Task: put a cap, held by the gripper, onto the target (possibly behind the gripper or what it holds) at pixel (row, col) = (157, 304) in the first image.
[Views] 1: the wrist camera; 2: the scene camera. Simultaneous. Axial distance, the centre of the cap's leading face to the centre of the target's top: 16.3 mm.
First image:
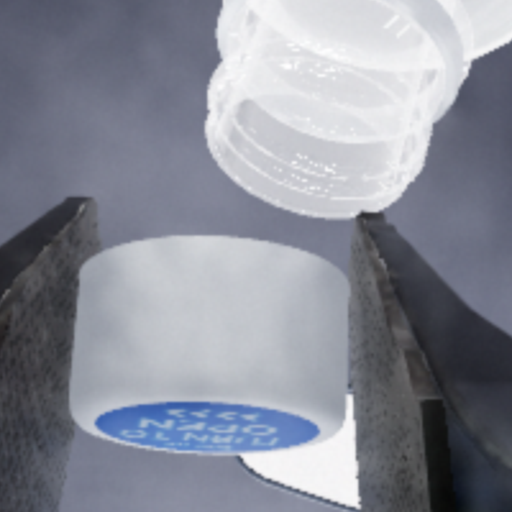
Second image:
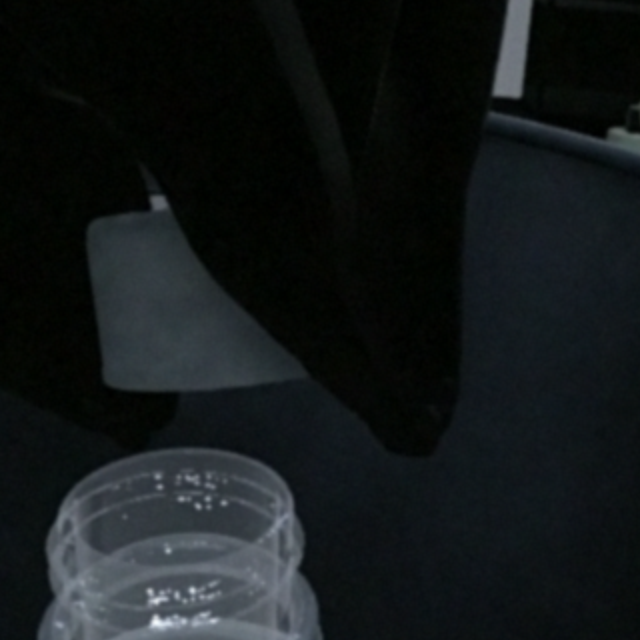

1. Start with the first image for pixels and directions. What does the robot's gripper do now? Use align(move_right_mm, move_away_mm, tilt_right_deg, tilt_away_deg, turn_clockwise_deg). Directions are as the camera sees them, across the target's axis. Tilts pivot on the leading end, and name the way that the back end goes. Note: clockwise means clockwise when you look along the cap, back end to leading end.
align(5.3, -6.9, -15, -9, 0)
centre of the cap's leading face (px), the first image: [214, 285]
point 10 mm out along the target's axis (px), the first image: [283, 225]
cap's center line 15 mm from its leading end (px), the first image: [208, 415]
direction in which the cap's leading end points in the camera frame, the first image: [0.03, -0.90, 0.44]
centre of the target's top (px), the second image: [179, 503]
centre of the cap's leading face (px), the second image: [256, 360]
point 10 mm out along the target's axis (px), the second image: [176, 423]
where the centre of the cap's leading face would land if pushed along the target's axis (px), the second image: [256, 488]
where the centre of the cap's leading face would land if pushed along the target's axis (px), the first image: [252, 175]
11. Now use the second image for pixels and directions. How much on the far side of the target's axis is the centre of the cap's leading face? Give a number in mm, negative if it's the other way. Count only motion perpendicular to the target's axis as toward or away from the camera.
2
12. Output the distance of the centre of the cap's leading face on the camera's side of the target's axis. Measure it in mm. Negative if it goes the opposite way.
-2
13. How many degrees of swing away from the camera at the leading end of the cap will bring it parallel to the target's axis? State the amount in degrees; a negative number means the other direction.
17
